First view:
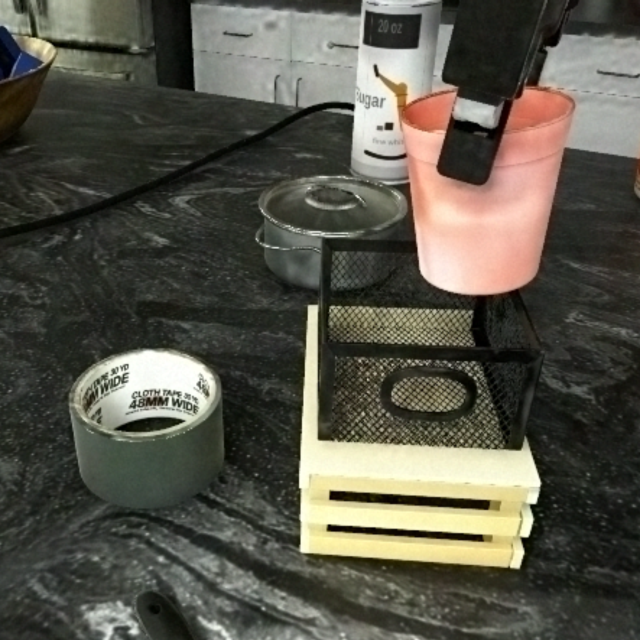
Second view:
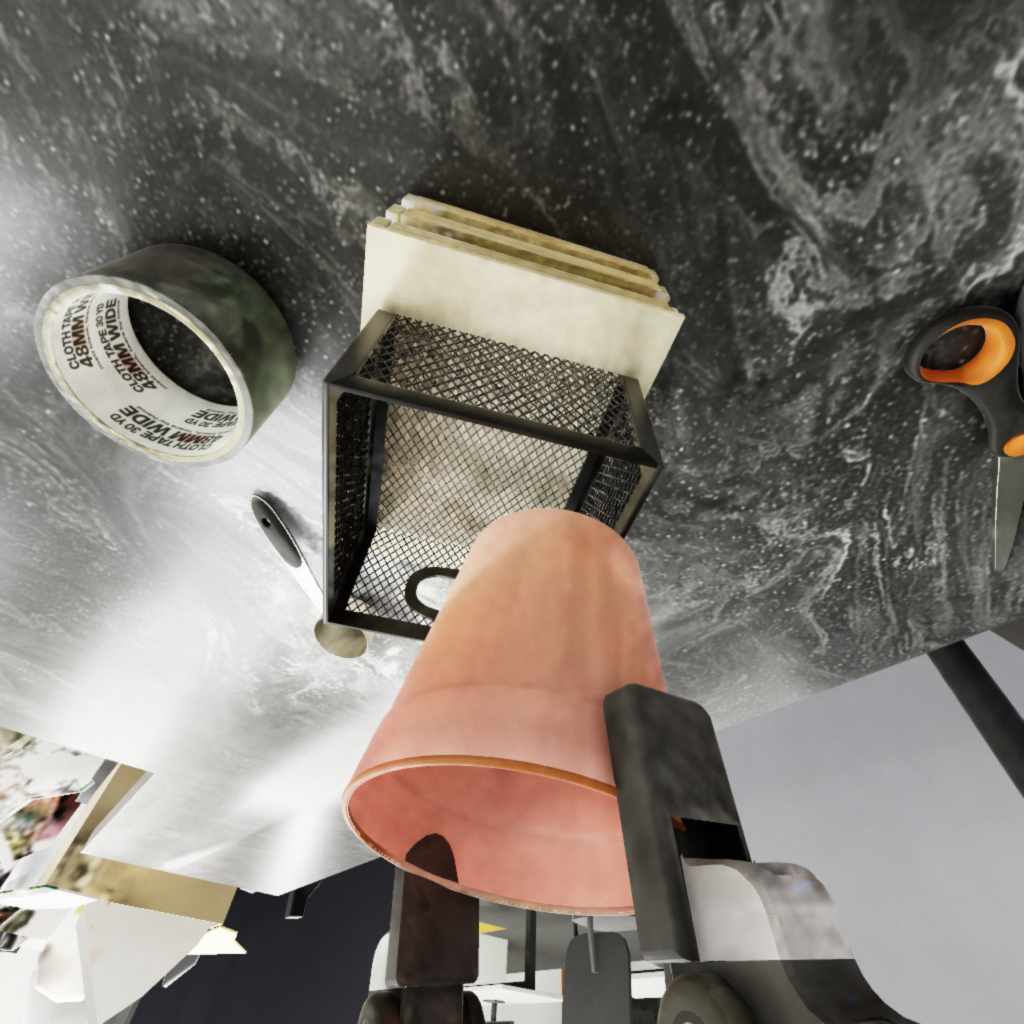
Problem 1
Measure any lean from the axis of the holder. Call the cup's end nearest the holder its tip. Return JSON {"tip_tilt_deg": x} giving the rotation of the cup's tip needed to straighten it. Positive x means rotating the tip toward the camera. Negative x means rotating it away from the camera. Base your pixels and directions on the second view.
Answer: {"tip_tilt_deg": 2}
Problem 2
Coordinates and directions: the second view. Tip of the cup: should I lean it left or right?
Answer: Left.
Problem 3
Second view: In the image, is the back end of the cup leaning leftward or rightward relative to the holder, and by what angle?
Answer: Leftward, 6°
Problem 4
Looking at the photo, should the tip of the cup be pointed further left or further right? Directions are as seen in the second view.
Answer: It should be pointed further left.
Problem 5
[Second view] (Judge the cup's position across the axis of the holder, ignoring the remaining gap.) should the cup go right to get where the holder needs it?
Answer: no
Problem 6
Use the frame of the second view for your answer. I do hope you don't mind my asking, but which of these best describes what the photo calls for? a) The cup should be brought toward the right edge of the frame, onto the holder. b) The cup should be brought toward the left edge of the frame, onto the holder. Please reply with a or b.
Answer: b
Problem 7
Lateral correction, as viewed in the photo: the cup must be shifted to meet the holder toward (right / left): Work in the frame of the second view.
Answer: Left
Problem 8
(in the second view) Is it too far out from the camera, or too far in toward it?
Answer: Too far in toward the camera, 2.9 mm.
